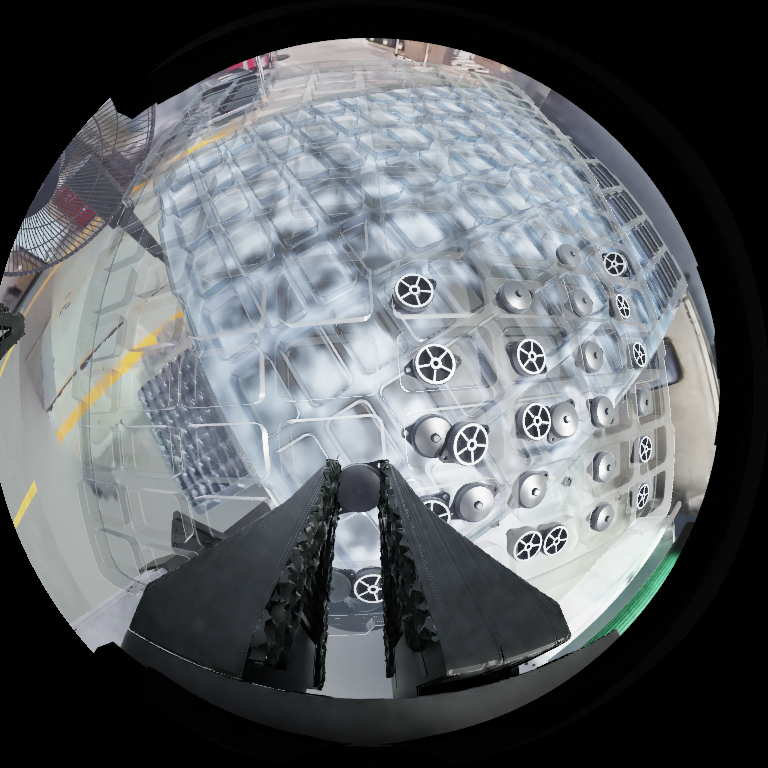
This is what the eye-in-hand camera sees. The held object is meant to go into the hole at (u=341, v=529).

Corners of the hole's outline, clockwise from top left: [287, 500], [390, 494], [395, 552], [296, 557]
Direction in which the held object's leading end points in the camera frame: [-0.08, 0.16, 0.98]
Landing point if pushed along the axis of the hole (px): [359, 484]
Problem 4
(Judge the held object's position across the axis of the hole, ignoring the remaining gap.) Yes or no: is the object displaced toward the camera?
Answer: Yes
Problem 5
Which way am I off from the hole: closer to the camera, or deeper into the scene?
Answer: Closer to the camera.
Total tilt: 2°
